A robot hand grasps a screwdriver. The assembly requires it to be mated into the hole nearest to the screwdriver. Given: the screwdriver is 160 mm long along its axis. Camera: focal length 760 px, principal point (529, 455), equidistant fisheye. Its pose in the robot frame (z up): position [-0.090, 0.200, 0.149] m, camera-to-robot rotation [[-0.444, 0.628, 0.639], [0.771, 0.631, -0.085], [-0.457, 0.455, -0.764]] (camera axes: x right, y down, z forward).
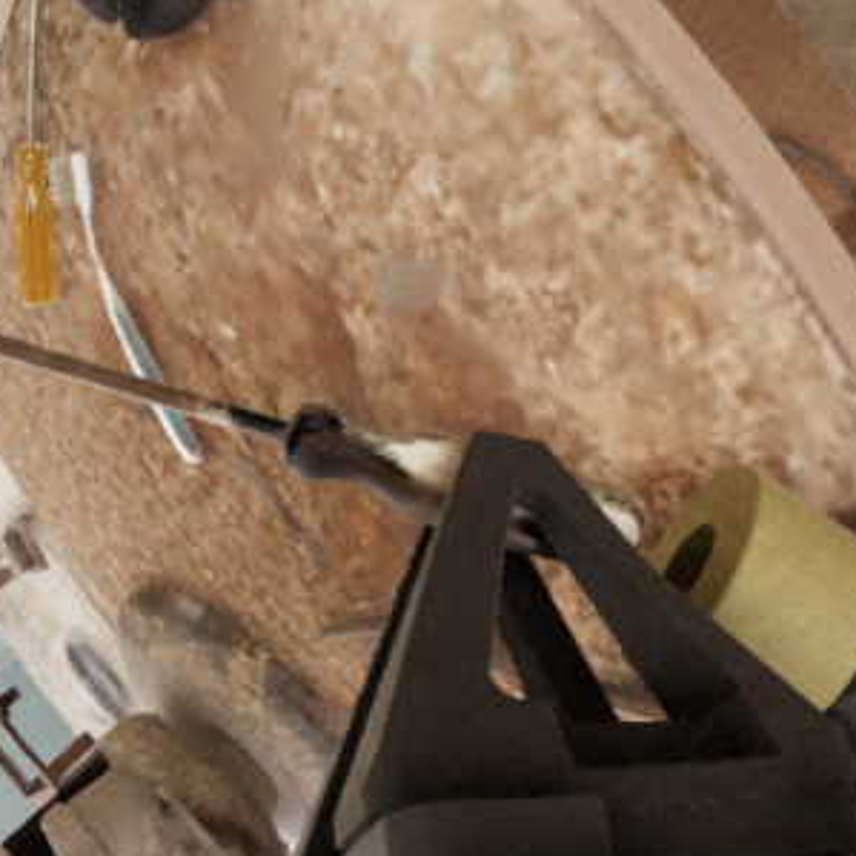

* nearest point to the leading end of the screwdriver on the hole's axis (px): (637, 538)
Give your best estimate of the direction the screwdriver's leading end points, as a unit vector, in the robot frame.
[-0.08, 0.87, -0.48]
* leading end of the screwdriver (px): (632, 535)
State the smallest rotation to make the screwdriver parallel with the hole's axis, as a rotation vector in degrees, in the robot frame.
[15, -1, -4]
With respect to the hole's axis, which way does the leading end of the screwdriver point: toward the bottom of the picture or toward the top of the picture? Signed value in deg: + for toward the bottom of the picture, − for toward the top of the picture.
-13
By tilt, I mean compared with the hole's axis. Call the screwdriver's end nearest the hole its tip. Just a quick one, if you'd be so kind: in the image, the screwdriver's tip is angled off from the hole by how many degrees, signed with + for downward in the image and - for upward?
-13°
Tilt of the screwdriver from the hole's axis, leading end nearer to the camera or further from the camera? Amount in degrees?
8° further
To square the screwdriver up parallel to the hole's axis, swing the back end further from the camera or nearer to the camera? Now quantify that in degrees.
8° further
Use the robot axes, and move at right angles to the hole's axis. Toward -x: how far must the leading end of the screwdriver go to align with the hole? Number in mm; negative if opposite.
2.8
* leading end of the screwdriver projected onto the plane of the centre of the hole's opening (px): (679, 561)
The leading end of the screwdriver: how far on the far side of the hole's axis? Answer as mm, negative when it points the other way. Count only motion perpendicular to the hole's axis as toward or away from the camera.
4.3
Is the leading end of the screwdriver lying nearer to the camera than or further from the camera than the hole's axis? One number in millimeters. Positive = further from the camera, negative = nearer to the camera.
4.3
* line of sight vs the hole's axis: 70°
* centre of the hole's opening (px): (685, 565)
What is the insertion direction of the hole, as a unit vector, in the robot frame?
[0.00, 0.97, -0.24]
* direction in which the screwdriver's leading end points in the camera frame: [0.93, 0.28, 0.25]
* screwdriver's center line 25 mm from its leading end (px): (515, 501)
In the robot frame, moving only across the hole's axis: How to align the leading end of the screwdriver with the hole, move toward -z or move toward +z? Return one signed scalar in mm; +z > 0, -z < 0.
3.2
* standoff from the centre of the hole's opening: 11.4 mm
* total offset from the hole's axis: 4.3 mm
